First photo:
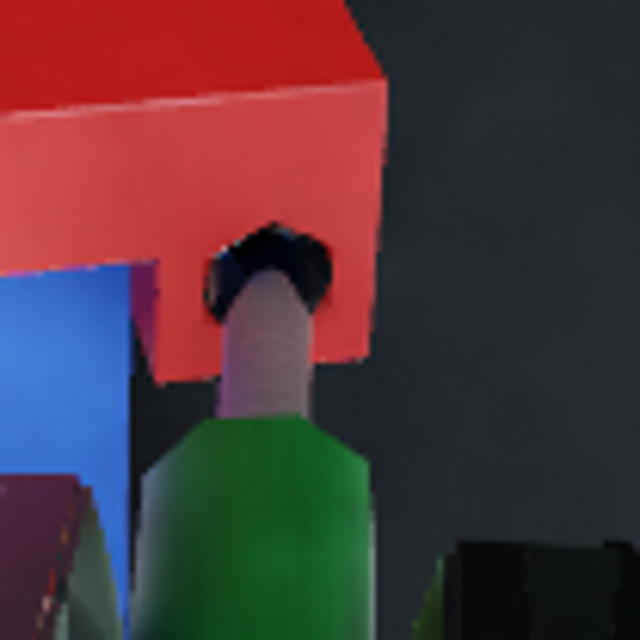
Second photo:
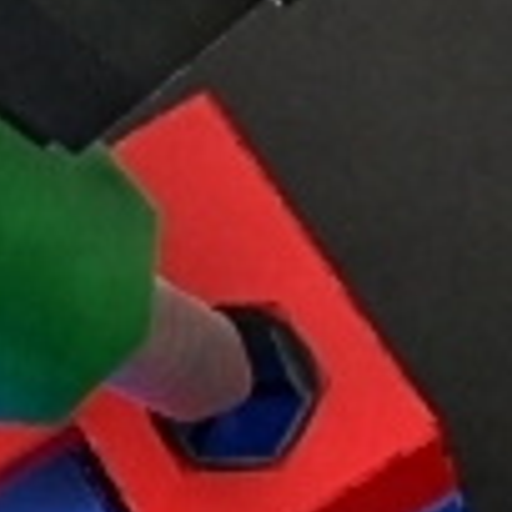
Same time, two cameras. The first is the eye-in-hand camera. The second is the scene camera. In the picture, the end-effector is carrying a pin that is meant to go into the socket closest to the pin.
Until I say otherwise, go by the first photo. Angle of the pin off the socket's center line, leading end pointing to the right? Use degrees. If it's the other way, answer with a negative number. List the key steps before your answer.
Leading end at x=269, y=284
30 mm back along its center line: x=257, y=557
If it were straight, that would be at x=387, y=554
The difference has a component of 119.5 px to the left
At about 16.21 px/mm, that's 119.5 / 16.21 = 7.4 mm
Its rear end leans asin(7.4 / 30) = 14° that way, so its leading end points to the right
Final answer: 14

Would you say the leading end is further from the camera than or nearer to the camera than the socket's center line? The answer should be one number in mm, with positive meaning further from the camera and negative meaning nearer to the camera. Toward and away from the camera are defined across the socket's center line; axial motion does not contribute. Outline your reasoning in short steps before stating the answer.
The first photo: leading end at x=269, y=284, socket at x=268, y=283
The second photo: leading end at x=228, y=382, socket at x=230, y=386
Let g be the gap along the axis, d the offset away from the first photo's camera, and s the offset to the right in the first photo
s ≈ 0.1 mm
In the first photo it looks 0.1 mm out along the axis: 0.62 g + 0.79 d = 0.1
In the second photo it looks 0.3 mm out along the axis: 0.37 g - 0.82 d + 0.44 s = 0.3
Solving: g = 0.4 mm, d = -0.2 mm
Final answer: -0.2

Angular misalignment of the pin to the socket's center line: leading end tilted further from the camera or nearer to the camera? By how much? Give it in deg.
6° further
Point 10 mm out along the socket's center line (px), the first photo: x=303, y=365
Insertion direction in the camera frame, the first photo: [-0.35, -0.55, 0.76]
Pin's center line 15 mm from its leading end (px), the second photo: x=107, y=319
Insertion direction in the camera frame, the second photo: [0.29, 0.52, 0.80]
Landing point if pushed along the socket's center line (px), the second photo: x=229, y=384
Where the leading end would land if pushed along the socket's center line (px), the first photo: x=268, y=281

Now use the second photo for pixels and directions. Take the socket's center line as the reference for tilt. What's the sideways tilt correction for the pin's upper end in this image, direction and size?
Right, 16°

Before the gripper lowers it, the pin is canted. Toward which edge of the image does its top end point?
Left
